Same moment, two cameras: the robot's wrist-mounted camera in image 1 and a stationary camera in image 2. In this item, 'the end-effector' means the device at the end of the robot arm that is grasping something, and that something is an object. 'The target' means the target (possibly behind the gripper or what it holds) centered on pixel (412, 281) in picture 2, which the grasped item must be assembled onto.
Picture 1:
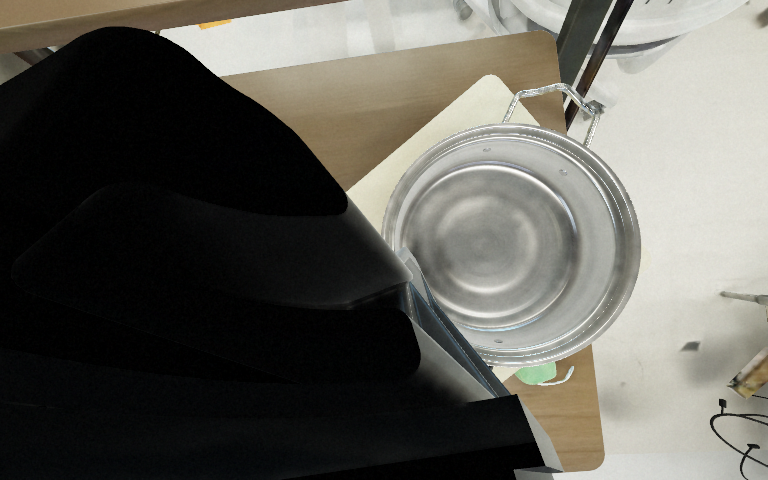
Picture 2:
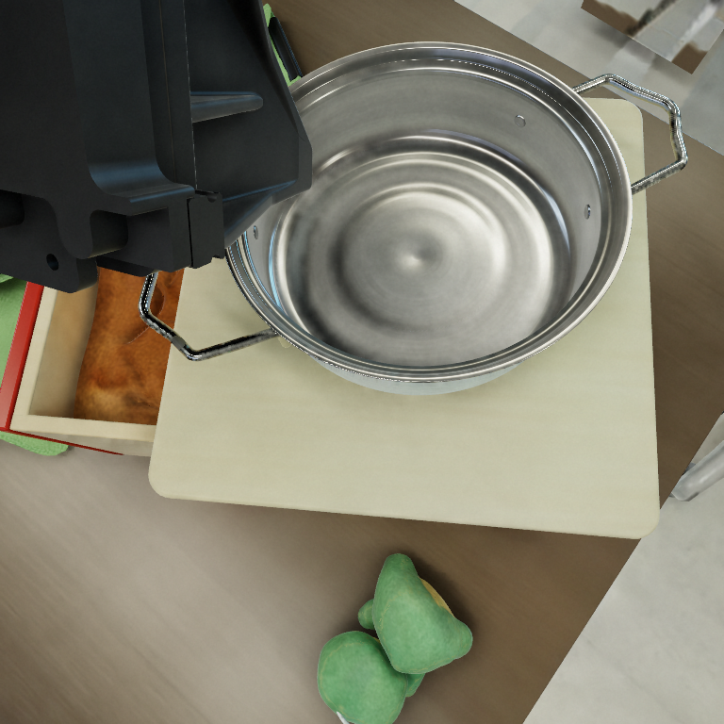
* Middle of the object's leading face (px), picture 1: [483, 244]
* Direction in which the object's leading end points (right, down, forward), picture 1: [0.16, 0.06, 0.99]
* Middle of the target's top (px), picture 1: [473, 245]
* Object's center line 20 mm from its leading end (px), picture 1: [494, 242]
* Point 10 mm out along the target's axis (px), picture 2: [414, 268]
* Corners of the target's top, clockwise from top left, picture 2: [217, 78], [643, 98], [663, 542], [142, 495]
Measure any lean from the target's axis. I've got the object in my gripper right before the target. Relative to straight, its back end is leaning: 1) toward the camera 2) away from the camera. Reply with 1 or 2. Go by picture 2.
2
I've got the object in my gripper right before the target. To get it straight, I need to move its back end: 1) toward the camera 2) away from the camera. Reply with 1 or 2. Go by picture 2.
1
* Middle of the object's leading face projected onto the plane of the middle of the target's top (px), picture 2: [414, 280]
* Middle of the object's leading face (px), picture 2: [417, 256]
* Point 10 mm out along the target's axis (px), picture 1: [478, 245]
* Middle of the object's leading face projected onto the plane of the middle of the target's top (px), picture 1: [473, 244]
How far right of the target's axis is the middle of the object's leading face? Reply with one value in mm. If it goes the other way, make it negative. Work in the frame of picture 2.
0.6
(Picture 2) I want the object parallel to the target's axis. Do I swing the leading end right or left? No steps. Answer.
Left
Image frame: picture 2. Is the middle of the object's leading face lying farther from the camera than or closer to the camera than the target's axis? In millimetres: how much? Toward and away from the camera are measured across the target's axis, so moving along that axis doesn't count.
0.5 mm farther
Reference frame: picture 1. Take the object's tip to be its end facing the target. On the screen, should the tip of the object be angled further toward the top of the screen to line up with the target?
Yes
